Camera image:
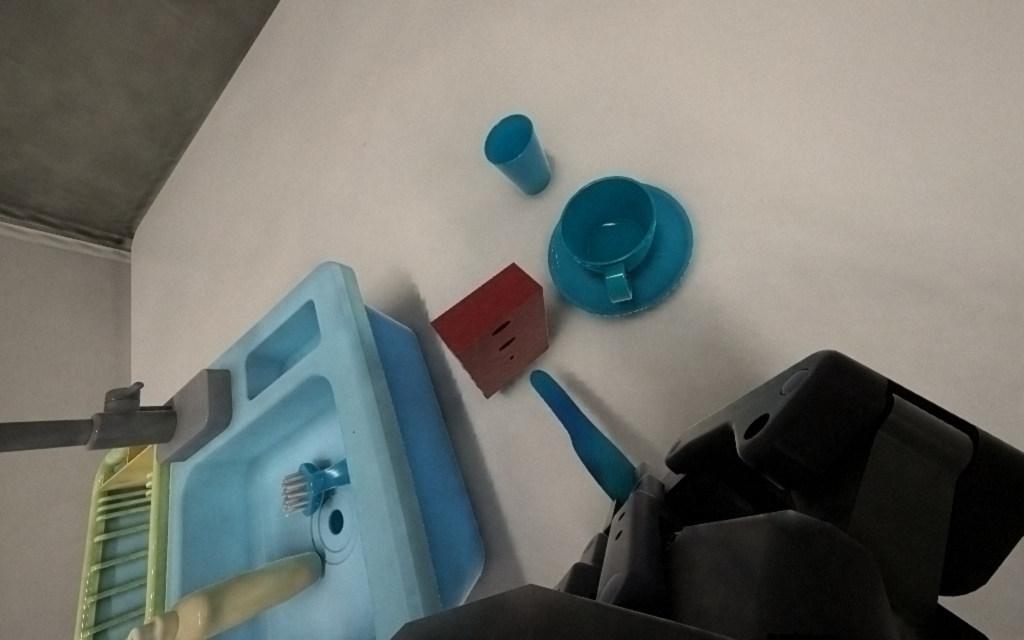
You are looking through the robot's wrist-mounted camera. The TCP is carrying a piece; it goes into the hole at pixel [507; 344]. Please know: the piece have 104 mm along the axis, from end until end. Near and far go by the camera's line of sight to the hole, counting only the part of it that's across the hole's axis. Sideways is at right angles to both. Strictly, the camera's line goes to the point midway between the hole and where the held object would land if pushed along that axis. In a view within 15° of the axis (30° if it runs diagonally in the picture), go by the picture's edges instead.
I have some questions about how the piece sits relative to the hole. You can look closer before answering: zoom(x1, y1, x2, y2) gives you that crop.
zoom(480, 300, 620, 440)
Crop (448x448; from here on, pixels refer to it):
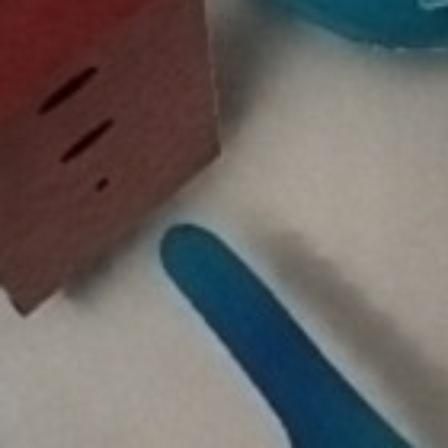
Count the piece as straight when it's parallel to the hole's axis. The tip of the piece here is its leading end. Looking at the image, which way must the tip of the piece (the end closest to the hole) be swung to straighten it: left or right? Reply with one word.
left
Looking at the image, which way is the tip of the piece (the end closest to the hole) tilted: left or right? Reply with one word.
right
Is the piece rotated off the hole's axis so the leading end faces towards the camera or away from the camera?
away
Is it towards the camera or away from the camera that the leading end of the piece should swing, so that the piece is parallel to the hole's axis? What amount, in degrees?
21° towards
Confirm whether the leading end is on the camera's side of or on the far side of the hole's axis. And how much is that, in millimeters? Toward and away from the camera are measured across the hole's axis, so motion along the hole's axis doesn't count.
9.6 mm to the far side
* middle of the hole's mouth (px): (86, 141)
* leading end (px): (171, 230)
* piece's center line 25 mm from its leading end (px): (245, 318)
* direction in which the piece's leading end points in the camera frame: [-0.45, -0.47, 0.76]
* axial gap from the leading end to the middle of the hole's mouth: 21.1 mm
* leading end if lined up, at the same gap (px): (159, 218)
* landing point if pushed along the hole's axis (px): (101, 156)
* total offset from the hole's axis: 9.6 mm
